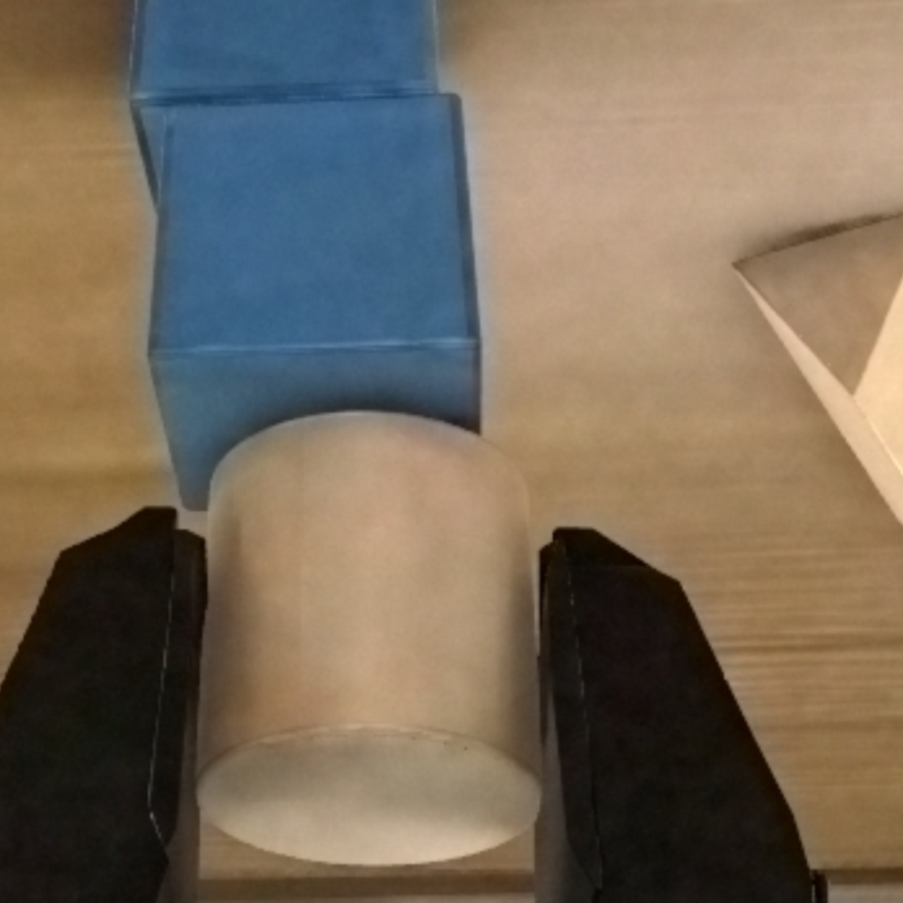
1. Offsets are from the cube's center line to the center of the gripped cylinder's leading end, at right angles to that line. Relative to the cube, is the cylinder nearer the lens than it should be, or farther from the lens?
Farther
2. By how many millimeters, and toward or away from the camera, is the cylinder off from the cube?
8 mm away from the camera.
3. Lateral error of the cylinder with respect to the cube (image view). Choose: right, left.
Right
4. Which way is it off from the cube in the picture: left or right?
Right
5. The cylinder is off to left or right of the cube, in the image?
Right
